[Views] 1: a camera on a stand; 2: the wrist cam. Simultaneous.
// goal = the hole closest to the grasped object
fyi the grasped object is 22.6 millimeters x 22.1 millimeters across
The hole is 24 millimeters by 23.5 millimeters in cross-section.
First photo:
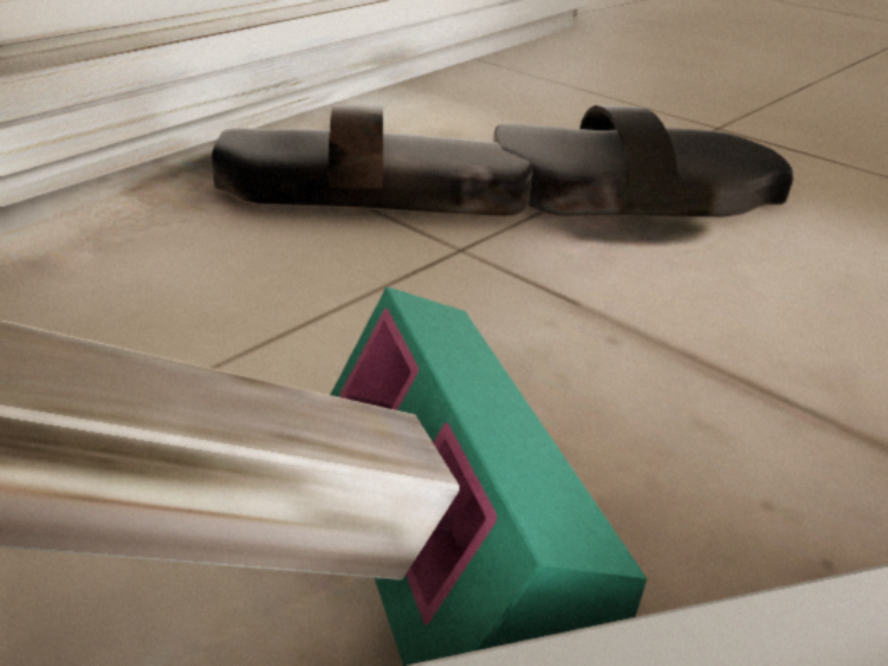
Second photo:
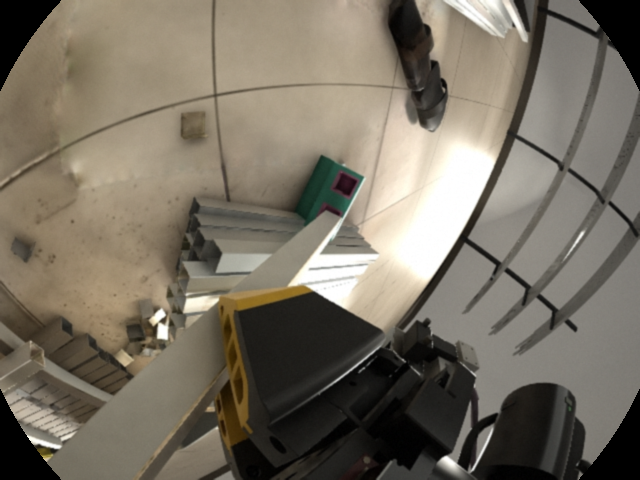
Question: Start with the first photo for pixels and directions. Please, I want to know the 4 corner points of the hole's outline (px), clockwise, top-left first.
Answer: (444, 437), (486, 518), (427, 608), (394, 521)
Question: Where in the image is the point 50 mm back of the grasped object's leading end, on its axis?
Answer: (142, 453)
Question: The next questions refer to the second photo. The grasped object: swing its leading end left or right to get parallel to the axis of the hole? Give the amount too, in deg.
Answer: Right, 0.6 degrees
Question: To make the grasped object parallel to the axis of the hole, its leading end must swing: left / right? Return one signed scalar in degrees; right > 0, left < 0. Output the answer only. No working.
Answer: 0.6
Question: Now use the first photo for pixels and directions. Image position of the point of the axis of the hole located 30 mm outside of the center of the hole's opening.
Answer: (298, 499)
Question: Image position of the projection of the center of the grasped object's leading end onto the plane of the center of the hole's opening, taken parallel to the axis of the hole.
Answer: (454, 502)
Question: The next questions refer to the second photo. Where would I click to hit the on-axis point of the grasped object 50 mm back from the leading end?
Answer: (320, 232)
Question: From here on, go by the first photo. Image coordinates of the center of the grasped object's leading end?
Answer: (407, 494)
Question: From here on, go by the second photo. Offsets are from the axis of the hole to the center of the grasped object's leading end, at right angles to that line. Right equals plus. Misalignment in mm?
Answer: 5.0 mm
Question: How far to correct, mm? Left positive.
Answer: 5.0 mm
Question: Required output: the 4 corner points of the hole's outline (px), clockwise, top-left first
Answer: (324, 204), (340, 213), (332, 228), (316, 219)
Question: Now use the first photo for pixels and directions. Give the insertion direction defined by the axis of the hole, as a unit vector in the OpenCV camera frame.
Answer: [0.83, 0.24, 0.51]
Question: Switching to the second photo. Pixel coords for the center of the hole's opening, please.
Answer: (328, 216)
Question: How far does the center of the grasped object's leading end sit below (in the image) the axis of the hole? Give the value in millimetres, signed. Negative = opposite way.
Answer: 4.5
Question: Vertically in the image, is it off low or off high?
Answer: Low
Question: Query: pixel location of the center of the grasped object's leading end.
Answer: (330, 221)
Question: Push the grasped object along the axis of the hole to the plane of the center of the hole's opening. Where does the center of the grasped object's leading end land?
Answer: (332, 220)
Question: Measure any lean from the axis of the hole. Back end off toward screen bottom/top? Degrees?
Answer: Toward screen bottom, 4.4°
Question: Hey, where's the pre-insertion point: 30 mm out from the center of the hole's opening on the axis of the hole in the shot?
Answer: (322, 220)
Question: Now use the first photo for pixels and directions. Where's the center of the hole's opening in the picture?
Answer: (436, 520)
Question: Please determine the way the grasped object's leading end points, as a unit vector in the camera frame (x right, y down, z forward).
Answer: [0.78, 0.24, 0.57]
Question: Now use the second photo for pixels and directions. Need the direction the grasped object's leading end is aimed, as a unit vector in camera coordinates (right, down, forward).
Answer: [0.25, -0.31, 0.92]
